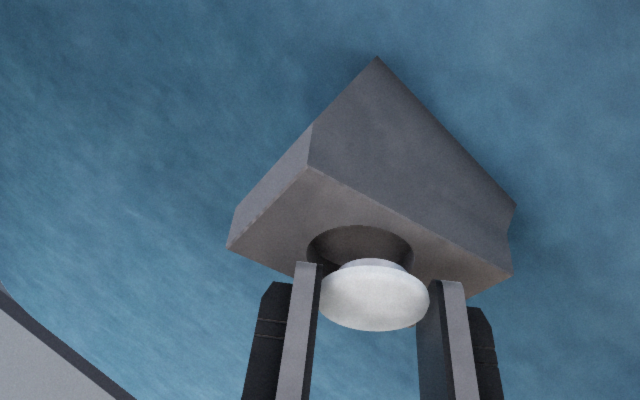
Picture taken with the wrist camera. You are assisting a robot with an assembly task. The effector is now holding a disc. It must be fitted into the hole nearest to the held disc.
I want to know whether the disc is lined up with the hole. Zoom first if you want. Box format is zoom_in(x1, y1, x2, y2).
zoom_in(210, 140, 470, 400)
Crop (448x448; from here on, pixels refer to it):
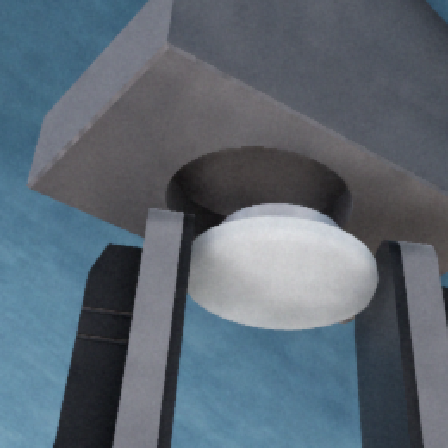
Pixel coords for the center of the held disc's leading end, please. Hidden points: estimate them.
(280, 238)
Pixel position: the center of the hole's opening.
(258, 204)
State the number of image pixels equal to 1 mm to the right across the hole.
6.0
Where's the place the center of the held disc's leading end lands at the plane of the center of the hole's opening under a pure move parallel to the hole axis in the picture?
(281, 186)
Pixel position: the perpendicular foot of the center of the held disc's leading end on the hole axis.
(255, 255)
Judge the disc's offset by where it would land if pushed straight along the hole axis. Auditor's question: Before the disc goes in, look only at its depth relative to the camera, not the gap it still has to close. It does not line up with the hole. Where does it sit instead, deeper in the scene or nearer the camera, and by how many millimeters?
Nearer the camera, 5.4 mm
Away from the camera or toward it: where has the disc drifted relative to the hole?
Toward it
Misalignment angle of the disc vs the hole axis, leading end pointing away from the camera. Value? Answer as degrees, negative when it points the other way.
-1
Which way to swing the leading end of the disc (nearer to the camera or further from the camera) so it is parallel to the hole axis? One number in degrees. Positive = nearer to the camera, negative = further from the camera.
-1
